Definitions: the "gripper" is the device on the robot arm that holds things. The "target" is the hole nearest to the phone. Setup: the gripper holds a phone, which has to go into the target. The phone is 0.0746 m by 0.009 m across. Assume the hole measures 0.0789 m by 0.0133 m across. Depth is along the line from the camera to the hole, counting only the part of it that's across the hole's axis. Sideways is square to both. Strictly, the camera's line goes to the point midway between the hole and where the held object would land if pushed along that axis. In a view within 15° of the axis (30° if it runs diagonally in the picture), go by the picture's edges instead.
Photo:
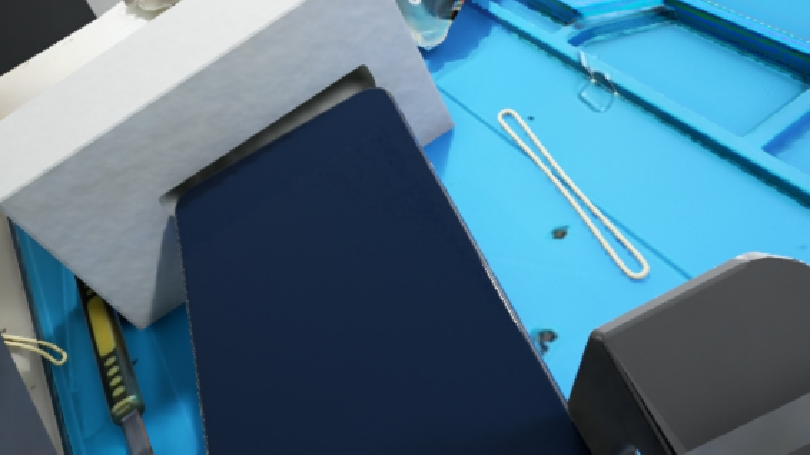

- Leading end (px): (280, 146)
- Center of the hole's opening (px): (269, 144)
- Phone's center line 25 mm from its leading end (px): (297, 198)
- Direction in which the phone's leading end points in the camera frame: [-0.21, -0.59, 0.78]
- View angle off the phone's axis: 38.2°
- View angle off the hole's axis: 38.2°
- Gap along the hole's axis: 10 mm
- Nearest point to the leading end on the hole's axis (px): (279, 162)
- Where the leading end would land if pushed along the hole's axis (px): (270, 128)
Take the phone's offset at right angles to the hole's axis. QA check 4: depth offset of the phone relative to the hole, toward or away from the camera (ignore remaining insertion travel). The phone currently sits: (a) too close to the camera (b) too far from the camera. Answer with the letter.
a
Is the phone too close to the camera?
Yes.
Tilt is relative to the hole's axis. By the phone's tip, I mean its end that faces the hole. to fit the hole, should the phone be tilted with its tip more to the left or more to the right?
left
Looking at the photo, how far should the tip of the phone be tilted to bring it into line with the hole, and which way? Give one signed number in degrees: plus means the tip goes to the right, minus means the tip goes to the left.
-7.0°
